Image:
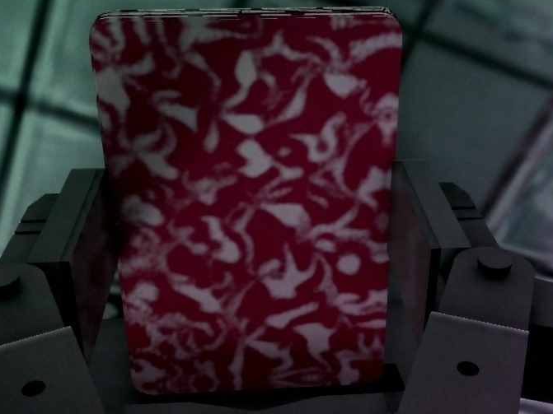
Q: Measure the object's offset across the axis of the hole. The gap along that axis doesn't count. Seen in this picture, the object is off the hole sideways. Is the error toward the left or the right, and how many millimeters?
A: Toward the left, 3.2 mm
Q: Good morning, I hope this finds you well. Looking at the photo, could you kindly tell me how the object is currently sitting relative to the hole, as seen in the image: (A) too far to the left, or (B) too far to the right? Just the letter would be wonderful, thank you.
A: A
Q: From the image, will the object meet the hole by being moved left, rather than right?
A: No
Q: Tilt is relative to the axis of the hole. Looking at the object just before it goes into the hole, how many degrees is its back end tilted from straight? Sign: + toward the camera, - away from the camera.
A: -4°
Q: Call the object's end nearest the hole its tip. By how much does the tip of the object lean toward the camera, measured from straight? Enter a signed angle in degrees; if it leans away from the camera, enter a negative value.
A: 4°
